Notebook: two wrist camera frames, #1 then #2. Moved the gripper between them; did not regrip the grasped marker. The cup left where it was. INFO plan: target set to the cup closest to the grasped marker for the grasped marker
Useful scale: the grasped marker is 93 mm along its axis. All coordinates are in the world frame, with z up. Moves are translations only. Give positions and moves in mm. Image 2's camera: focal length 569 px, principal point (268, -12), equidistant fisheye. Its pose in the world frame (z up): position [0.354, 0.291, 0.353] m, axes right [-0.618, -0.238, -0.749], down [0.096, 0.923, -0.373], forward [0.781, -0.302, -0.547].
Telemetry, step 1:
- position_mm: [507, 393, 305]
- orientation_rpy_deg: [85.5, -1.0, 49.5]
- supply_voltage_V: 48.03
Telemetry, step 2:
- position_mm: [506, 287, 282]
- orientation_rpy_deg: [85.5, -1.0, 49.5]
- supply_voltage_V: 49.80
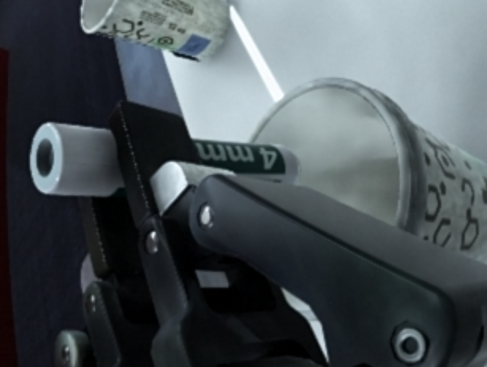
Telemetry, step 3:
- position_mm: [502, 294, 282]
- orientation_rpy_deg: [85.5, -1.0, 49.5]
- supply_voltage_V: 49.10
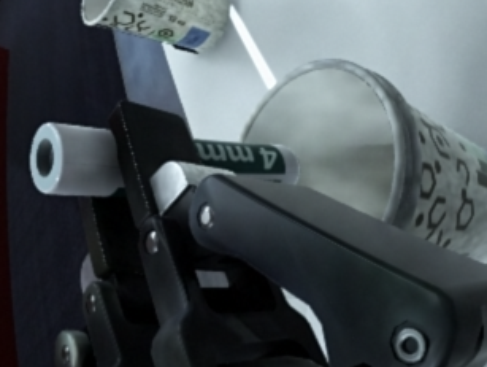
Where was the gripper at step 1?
[507, 393, 305]
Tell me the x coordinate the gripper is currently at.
502
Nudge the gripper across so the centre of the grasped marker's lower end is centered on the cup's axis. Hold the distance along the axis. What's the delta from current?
[-1, 0, 0]
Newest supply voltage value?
49.10 V
